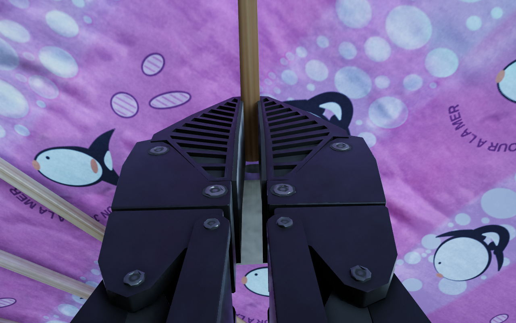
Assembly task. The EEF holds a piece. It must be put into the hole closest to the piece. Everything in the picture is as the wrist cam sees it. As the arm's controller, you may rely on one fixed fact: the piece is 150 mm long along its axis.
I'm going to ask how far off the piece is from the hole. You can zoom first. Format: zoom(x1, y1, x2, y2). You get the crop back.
zoom(200, 100, 300, 200)
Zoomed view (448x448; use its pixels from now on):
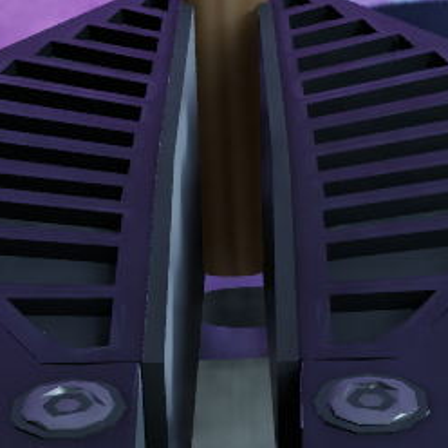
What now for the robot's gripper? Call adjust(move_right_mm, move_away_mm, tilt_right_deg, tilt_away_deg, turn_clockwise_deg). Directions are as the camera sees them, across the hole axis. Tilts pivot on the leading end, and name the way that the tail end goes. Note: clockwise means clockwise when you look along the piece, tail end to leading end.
adjust(1.7, -1.7, 0, -1, 0)
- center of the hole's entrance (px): (253, 306)
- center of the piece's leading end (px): (233, 270)
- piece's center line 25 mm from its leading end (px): (226, 6)
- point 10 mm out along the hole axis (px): (251, 208)
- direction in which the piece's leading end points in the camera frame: [0.02, 0.90, 0.44]
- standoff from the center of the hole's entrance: 3.0 mm
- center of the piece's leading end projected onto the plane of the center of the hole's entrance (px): (234, 298)
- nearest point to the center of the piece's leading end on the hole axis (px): (252, 278)
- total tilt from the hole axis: 1°
